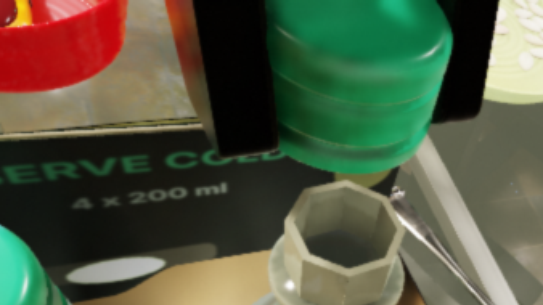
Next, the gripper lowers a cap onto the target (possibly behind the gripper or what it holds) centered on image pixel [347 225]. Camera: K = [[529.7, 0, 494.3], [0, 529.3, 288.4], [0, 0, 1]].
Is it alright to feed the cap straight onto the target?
Not yet. Shift the cap 3.7 mm right and 4.9 mm closer to the camera. Then push it straight on.
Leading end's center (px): (340, 110)
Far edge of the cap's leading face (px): (350, 56)
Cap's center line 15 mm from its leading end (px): (351, 15)
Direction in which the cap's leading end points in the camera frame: [-0.32, 0.51, 0.80]
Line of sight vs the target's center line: 36°
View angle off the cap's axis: 49°
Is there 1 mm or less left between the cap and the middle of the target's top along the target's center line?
No
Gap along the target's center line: 20.9 mm
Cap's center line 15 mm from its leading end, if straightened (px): (353, 18)
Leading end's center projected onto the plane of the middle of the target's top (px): (329, 199)
